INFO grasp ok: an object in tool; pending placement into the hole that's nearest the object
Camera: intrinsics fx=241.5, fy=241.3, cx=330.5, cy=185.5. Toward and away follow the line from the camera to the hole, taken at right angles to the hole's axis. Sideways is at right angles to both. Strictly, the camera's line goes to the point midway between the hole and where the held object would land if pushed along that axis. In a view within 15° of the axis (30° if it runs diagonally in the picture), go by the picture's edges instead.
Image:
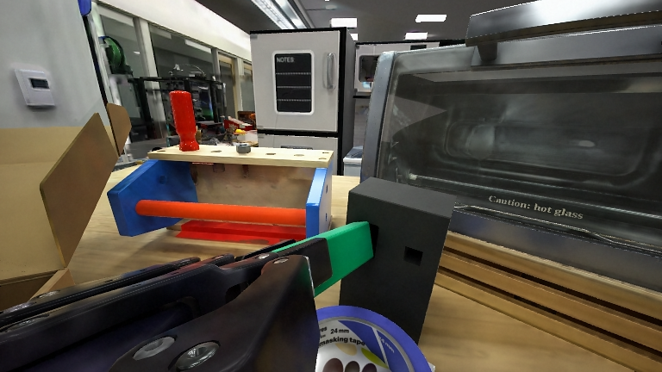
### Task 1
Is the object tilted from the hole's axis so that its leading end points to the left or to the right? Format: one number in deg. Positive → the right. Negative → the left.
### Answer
10

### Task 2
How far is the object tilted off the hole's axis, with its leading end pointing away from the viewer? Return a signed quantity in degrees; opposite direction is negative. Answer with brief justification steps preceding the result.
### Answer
Leading end at (362, 239)
30 mm back along its center line: (343, 249)
If it were straight, that would be at (345, 258)
The difference has a component of 4.8 px toward the viewer
At about 1.06 px/mm, that's 4.8 / 1.06 = 4.5 mm
Its rear end leans asin(4.5 / 30) = 9° that way, so its leading end points away from the viewer
Answer: 9

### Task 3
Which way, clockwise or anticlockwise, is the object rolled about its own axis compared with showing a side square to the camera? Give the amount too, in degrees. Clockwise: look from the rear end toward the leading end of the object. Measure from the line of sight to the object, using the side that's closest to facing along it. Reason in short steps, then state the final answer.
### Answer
Across its leading end, its midline runs from (360, 221) to (365, 257)
Square to the camera, that would run from (354, 223) to (371, 256)
So it's rolled about 23° clockwise
Answer: clockwise, 23°

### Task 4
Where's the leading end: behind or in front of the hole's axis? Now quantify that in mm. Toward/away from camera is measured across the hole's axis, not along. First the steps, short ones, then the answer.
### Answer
Leading end at (362, 239), hole at (366, 239)
Gap along the axis ≈ 3.6 mm
Pushed straight in, it lands at (364, 237)
Its miss has a component of 0.6 px toward the viewer
Scale that way ≈ 0.98 px/mm
Offset = 0.6 / 0.98 = 0.6 mm
Answer: in front, 0.6 mm

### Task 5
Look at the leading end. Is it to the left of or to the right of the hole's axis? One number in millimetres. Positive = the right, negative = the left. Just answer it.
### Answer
-2.3

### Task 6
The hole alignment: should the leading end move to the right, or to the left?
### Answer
right

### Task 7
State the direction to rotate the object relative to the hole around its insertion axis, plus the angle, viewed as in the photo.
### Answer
clockwise, 21°

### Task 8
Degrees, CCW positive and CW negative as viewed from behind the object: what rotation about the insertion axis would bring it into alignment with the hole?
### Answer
-21°
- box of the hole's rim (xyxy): [354, 219, 379, 259]
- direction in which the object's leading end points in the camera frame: [0.56, -0.05, 0.83]
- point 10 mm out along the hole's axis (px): (361, 245)
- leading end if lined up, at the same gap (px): (364, 241)
